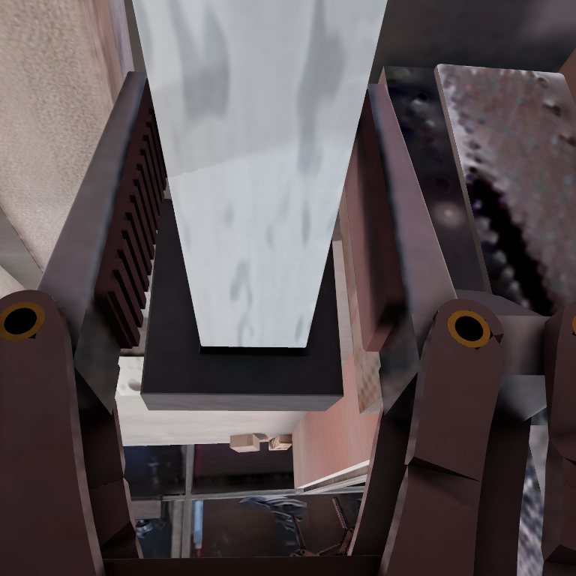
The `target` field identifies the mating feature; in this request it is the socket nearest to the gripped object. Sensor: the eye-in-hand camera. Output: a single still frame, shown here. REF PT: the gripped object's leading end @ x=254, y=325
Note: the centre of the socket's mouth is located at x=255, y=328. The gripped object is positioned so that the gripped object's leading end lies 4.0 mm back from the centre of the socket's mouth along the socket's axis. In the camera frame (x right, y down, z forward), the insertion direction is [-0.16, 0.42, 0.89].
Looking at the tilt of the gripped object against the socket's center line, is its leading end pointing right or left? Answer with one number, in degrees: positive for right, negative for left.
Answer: 7
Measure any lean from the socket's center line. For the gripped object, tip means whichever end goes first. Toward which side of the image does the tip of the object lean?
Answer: Right
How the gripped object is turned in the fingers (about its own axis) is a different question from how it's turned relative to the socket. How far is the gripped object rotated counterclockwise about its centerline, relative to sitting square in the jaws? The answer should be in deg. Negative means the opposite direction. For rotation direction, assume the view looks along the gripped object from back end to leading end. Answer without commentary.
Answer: 0
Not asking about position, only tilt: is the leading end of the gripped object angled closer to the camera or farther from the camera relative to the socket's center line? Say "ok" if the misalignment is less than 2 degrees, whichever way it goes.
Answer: Closer
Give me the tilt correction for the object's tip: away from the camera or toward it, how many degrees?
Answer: Away from the camera, 6°
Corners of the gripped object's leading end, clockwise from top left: x=204, y=304, x=304, y=306, x=306, y=348, x=201, y=346
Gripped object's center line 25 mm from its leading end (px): x=255, y=294
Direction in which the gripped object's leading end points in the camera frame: [-0.07, 0.53, 0.84]
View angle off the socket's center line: 21 degrees
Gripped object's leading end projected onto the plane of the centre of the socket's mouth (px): x=253, y=329
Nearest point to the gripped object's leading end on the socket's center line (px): x=256, y=325
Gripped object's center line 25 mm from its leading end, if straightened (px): x=261, y=302
